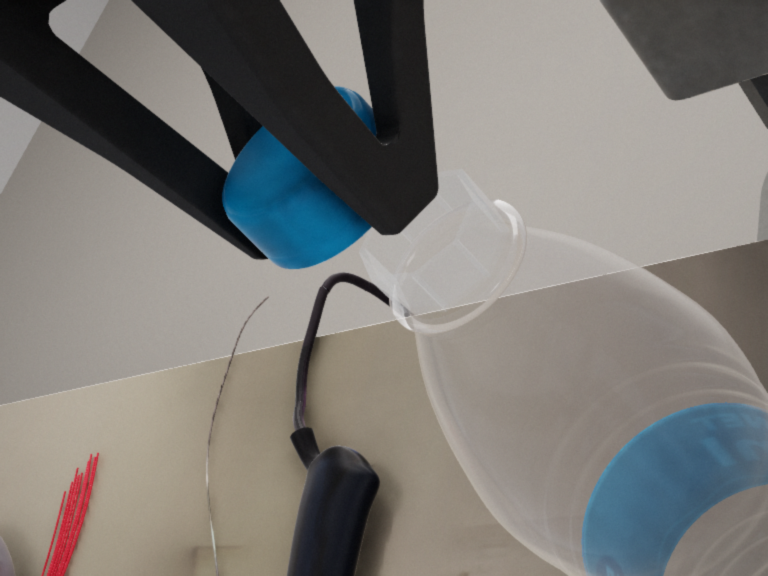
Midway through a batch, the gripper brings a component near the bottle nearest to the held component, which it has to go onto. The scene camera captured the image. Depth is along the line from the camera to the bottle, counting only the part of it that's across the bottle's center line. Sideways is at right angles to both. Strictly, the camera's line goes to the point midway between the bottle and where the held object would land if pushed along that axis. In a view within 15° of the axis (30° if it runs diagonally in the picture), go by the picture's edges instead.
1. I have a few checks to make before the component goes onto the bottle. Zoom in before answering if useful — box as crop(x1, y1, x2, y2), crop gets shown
crop(220, 20, 570, 370)
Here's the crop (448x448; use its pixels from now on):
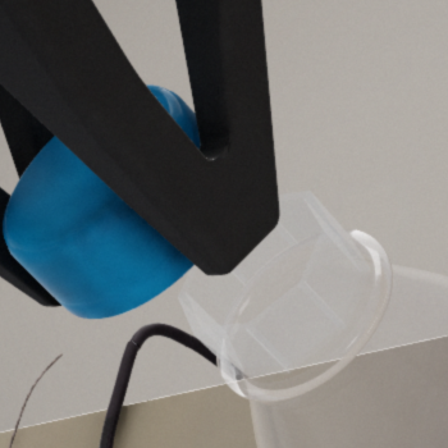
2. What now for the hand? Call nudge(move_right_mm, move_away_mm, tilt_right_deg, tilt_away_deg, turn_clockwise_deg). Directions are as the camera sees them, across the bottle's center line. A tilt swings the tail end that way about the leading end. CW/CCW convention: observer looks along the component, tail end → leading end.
nudge(7.5, -6.7, -1, -1, 0)
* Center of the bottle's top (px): [251, 262]
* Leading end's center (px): [147, 230]
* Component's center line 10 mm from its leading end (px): [104, 185]
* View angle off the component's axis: 61°
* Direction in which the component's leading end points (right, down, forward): [0.58, 0.59, 0.55]
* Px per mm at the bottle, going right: 6.9
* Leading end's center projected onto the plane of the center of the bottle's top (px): [198, 280]
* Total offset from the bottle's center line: 10.0 mm
